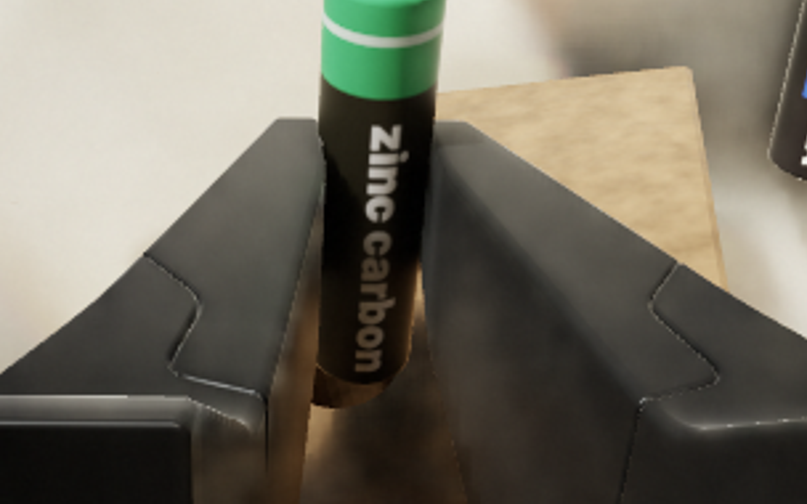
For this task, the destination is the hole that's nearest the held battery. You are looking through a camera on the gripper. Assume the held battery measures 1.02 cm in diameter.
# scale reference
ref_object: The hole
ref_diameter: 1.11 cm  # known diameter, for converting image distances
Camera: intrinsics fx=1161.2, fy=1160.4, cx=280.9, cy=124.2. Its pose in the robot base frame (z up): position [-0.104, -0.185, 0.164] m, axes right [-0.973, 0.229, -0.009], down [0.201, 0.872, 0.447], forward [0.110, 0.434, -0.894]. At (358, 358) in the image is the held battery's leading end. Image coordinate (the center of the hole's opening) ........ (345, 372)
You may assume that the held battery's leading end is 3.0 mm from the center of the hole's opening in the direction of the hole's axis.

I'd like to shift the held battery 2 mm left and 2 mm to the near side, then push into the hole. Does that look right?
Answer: No. That move goes the wrong way. Tilt the held battery's tail end 13 deg left and 9 deg to the far side, pivoting on its leading end. Move the held battery 2 mm left and 2 mm to the far side. Then push it straight in.
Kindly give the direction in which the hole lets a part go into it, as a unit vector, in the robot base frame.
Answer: [0.00, 1.00, 0.00]
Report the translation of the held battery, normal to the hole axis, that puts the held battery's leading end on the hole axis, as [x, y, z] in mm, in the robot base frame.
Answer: [1.9, 0.0, -2.0]
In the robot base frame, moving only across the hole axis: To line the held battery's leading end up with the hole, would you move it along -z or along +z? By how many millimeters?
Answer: -z, 2 mm
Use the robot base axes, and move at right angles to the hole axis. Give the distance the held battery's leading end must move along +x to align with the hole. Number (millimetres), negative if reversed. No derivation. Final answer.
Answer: 2
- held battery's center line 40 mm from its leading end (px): (383, 12)
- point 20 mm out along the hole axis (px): (303, 213)
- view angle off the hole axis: 52 deg
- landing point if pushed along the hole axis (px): (364, 381)
